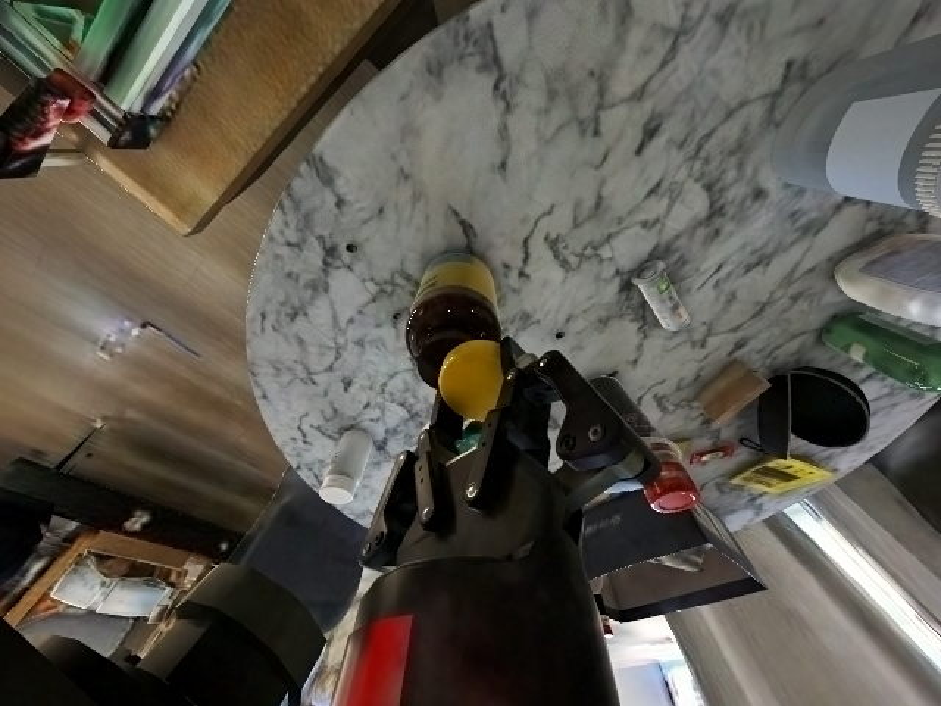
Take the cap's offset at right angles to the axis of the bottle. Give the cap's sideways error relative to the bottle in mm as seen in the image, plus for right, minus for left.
+21.8 mm
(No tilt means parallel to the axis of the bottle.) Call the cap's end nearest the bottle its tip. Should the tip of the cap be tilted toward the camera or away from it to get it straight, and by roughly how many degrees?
Toward the camera, 5°
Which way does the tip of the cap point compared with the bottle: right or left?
Right
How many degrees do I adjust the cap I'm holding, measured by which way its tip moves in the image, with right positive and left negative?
-7°
